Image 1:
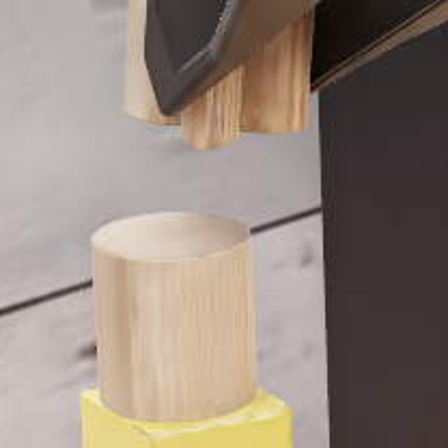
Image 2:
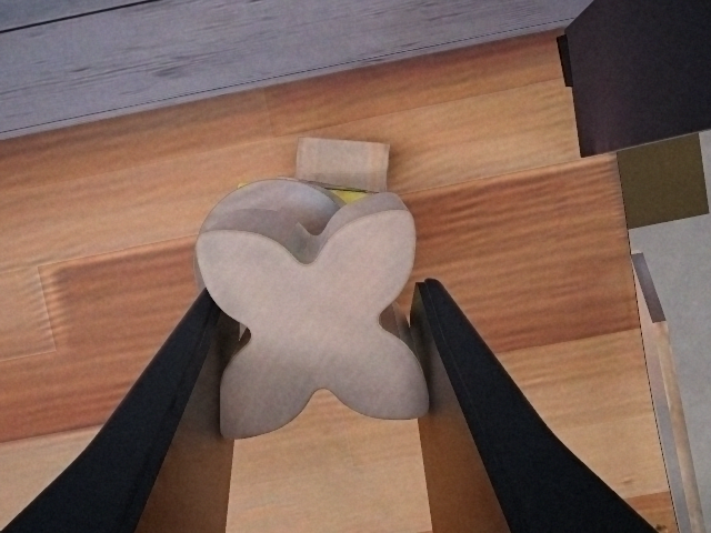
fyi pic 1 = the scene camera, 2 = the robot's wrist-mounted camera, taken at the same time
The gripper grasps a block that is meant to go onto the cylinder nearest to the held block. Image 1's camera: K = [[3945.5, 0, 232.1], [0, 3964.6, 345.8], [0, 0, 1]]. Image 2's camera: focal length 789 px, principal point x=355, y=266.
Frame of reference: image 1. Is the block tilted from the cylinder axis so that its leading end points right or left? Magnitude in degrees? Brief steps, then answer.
Leading end at x=215, y=121
10 mm back along its center line: x=218, y=67
If it were straight, that would be at x=212, y=66
The difference has a component of 5.3 px right
At about 5.73 px/mm, that's 5.3 / 5.73 = 0.9 mm
Its tail end leans asin(0.9 / 10) = 5° that way, so its leading end points left
Final answer: Left, 5 degrees
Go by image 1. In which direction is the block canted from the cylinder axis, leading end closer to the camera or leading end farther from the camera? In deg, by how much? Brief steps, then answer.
If it were straight, the block would be seen about 74° from end-on
It's seen about 72° from end-on
Its tail end leans 74 - 72 = 2° closer to the camera, so its leading end points farther from the camera
Final answer: Farther, 2 degrees
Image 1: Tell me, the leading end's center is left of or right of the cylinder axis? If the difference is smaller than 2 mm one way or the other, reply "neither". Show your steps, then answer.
Leading end at x=215, y=121, cylinder at x=170, y=235
Gap along the axis ≈ 19.3 mm
Pushed straight on, it lands at x=219, y=227
Its miss has a component of 49.0 px right
Scale that way ≈ 5.66 px/mm
Offset = 49.0 / 5.66 = 8.7 mm
Final answer: Right
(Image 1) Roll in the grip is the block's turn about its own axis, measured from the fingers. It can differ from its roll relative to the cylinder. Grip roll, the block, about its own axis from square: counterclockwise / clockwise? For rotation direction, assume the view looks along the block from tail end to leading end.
Counterclockwise
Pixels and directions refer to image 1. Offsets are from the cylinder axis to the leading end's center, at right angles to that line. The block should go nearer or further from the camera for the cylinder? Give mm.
Nearer, 3.6 mm.
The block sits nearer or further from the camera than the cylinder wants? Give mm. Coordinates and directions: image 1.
Further, 3.6 mm.
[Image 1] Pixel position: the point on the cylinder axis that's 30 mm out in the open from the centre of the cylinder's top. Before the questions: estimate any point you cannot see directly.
x=163, y=69
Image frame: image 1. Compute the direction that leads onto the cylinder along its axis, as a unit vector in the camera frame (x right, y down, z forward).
[0.04, 0.95, 0.32]
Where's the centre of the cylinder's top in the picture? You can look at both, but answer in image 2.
x=276, y=263
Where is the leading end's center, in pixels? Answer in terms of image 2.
x=321, y=285
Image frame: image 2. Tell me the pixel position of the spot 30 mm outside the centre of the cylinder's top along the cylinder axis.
x=242, y=282
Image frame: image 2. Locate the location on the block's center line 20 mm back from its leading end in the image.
x=316, y=318
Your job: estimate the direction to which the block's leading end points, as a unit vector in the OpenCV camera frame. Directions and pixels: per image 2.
[-0.01, -0.17, 0.99]
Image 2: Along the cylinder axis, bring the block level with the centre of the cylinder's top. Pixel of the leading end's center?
x=332, y=273
